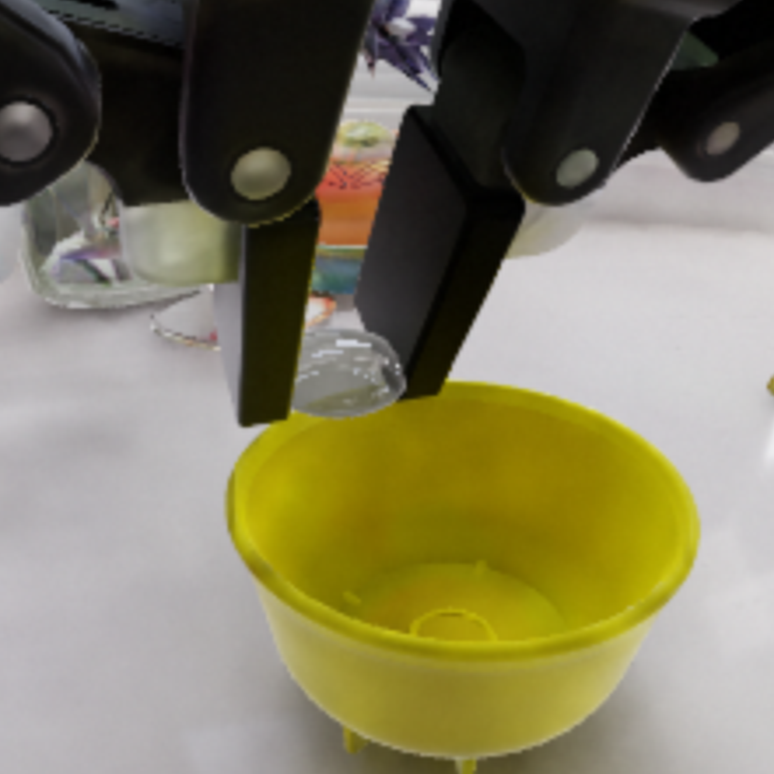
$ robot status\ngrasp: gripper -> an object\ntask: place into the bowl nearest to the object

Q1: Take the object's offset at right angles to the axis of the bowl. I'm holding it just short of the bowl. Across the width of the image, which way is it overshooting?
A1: To the left.
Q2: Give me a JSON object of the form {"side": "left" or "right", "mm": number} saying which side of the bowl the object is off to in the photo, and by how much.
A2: {"side": "left", "mm": 17}
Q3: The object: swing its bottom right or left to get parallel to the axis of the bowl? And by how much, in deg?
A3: 2° right
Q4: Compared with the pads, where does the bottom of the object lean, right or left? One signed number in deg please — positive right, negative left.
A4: 0
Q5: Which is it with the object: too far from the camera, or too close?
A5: Too far from the camera, 15 mm.
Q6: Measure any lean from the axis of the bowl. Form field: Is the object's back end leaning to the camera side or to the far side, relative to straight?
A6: The back end leans 3° to the camera side.
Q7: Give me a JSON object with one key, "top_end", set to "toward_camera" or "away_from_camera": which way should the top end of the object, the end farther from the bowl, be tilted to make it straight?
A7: {"top_end": "away_from_camera"}
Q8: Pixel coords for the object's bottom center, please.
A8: (336, 391)
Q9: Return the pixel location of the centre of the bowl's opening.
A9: (466, 475)
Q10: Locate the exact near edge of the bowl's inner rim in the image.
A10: (490, 639)
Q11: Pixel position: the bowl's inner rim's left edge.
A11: (243, 469)
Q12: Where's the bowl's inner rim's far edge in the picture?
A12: (452, 382)
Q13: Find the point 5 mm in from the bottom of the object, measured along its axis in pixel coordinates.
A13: (337, 359)
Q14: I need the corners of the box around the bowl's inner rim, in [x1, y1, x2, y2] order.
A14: [240, 382, 686, 637]
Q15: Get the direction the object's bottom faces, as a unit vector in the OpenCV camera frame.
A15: [-0.09, 0.85, 0.52]
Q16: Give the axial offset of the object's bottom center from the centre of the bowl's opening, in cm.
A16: 0.4
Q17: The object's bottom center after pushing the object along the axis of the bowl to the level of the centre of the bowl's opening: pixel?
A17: (337, 417)
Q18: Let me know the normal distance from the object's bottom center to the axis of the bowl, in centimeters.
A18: 2.3
